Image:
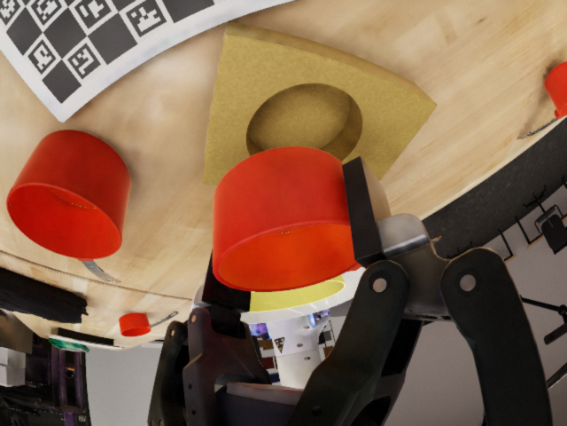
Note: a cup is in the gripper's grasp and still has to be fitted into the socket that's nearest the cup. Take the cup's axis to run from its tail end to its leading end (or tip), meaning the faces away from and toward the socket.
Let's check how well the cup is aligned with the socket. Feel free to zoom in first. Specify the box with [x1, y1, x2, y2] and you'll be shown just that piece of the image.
[140, 0, 490, 350]
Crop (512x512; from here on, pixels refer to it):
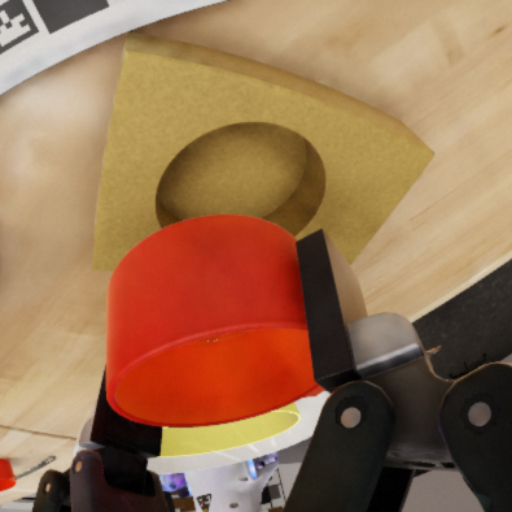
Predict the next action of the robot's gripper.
Shift the cup 0.019 m to the right. Then slide it straight in.
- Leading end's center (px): [209, 287]
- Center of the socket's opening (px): [244, 200]
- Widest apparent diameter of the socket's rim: 175 px
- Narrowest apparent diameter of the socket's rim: 133 px
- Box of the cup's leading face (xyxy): [110, 210, 303, 338]
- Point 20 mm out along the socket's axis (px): [259, 238]
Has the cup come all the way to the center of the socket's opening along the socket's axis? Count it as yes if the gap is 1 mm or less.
No
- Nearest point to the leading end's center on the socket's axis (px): [270, 268]
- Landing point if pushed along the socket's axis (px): [193, 217]
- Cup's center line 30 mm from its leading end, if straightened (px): [229, 377]
